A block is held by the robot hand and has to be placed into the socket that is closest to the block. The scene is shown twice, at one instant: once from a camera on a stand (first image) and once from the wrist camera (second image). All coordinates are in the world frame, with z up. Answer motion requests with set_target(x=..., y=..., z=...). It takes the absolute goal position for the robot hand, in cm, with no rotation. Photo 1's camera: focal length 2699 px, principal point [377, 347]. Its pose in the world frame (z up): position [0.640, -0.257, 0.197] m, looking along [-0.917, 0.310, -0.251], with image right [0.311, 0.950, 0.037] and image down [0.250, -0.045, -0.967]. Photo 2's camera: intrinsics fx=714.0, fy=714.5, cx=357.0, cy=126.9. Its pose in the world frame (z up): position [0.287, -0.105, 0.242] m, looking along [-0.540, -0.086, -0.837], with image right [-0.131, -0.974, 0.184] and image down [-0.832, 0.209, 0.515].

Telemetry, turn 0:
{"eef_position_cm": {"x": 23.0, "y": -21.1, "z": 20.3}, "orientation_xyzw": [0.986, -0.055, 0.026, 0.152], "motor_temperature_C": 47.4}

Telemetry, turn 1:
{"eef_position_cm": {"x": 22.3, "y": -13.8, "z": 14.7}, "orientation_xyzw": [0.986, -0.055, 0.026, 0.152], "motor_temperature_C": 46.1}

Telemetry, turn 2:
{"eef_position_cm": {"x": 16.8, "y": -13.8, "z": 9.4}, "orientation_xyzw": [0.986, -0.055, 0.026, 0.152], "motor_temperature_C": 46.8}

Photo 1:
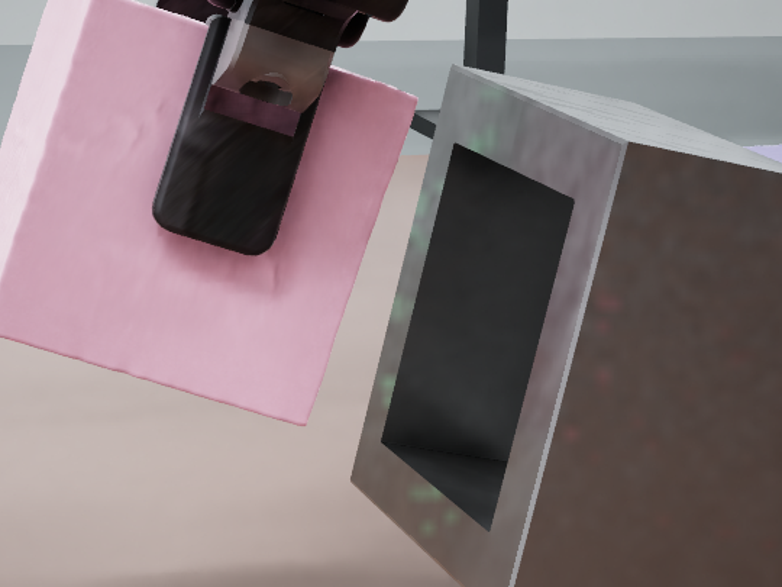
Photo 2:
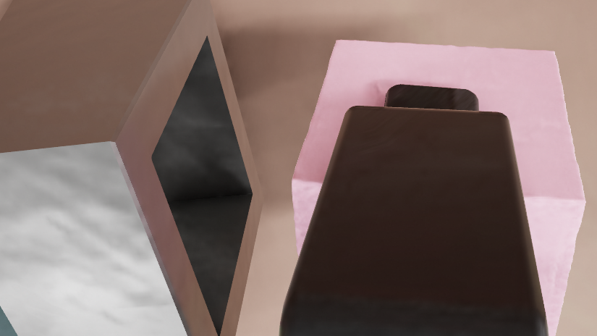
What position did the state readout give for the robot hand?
{"x": 16.8, "y": -13.8, "z": 9.4}
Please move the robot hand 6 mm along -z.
set_target(x=16.8, y=-13.8, z=8.8)
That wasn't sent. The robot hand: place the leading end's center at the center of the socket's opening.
set_target(x=16.7, y=-10.9, z=7.6)
